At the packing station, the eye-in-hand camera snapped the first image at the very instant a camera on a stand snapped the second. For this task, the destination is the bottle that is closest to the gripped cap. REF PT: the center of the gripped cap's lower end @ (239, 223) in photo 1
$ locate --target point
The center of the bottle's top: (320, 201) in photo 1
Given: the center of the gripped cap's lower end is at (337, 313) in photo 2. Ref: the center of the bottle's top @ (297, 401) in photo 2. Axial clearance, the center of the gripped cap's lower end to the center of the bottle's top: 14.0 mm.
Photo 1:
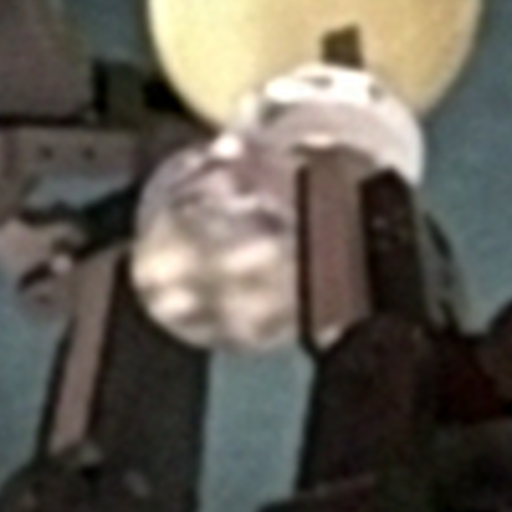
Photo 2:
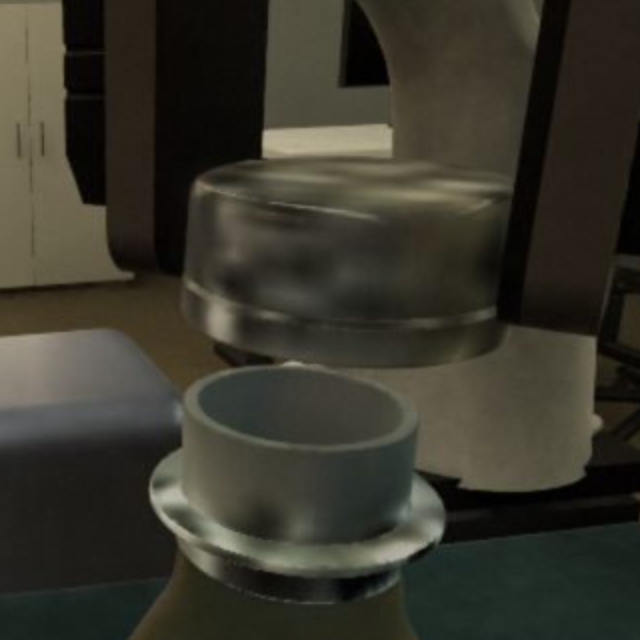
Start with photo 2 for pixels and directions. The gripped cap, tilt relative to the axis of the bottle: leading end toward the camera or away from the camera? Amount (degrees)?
2° away
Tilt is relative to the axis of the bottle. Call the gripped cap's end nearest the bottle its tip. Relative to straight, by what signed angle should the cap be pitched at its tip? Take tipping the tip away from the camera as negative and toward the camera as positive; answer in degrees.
+2°
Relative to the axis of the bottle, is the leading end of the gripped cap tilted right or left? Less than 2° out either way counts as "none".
none
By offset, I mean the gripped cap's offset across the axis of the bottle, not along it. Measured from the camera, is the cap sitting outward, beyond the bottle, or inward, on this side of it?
Inward
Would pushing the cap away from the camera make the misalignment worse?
No
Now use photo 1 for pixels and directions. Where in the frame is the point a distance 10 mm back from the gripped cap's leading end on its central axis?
(235, 268)
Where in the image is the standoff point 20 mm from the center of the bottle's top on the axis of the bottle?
(325, 287)
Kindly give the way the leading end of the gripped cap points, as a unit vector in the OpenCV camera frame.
[0.09, -0.62, 0.78]
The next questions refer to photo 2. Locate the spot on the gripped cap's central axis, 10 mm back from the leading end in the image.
(347, 204)
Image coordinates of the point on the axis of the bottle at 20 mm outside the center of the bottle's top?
(308, 221)
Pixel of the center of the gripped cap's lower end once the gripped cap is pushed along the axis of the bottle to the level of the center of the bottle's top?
(326, 453)
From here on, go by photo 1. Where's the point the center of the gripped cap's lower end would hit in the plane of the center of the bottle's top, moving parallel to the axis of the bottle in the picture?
(240, 166)
